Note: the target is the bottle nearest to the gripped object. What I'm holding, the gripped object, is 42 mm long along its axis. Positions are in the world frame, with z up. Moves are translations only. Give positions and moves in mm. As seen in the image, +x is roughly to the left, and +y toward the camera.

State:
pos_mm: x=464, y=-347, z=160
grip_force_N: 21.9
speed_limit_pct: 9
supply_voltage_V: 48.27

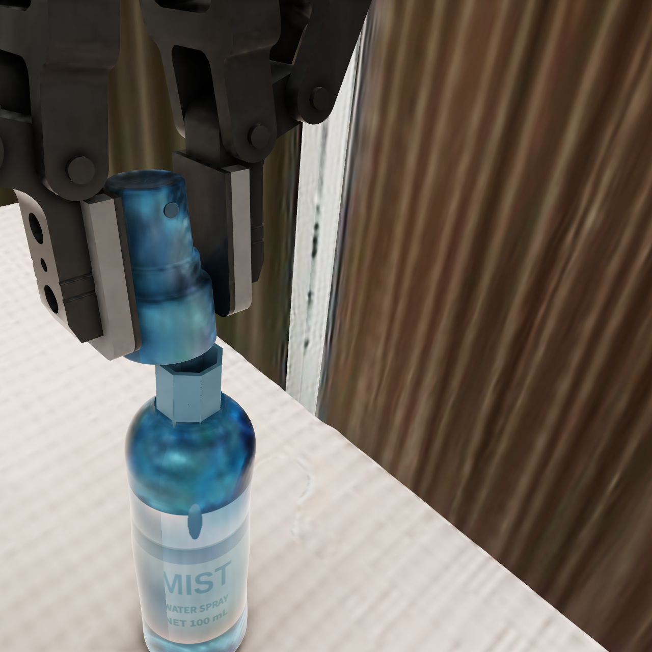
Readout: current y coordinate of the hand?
-347
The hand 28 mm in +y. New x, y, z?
x=464, y=-319, z=160
